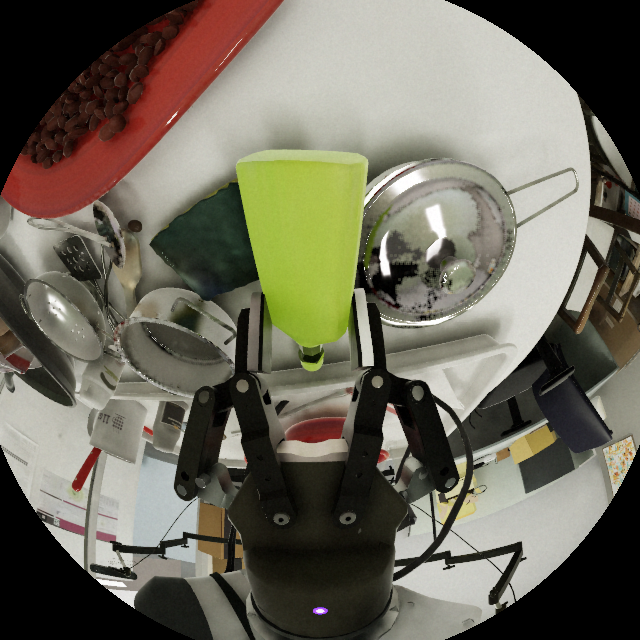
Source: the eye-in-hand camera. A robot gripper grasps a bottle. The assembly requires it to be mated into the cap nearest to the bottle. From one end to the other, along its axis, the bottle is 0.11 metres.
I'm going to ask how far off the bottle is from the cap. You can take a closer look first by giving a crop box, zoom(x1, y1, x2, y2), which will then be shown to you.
zoom(260, 280, 370, 390)
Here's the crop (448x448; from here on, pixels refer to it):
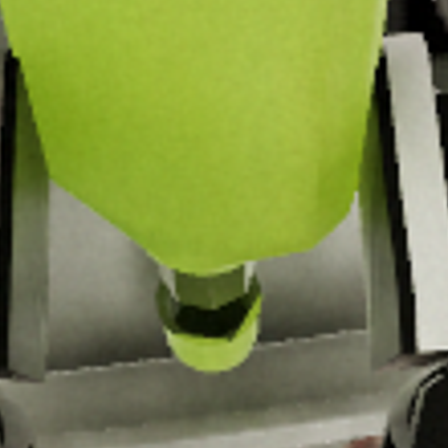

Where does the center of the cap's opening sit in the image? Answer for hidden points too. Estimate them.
(208, 297)

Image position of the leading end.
(207, 268)

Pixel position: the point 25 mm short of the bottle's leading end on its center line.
(200, 170)

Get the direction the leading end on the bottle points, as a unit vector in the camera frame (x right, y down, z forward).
[0.01, 0.62, 0.79]

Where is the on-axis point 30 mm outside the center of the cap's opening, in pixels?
(200, 220)

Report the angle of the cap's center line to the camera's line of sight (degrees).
24°

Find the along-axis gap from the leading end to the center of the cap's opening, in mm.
30 mm

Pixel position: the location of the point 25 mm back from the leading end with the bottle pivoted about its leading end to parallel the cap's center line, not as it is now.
(198, 186)

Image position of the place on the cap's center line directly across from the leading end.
(200, 220)

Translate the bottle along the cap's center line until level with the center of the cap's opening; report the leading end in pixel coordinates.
(215, 340)

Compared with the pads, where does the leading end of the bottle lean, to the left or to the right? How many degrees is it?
0°

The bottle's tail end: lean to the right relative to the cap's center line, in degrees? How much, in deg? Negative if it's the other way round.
1

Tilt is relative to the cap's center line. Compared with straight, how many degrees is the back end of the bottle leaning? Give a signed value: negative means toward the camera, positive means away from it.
+6°

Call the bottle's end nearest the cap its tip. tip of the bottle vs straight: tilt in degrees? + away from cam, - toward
-6°

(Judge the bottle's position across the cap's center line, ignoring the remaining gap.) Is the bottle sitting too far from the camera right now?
No

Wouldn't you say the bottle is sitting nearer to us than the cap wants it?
Yes

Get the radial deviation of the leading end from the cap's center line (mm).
9 mm
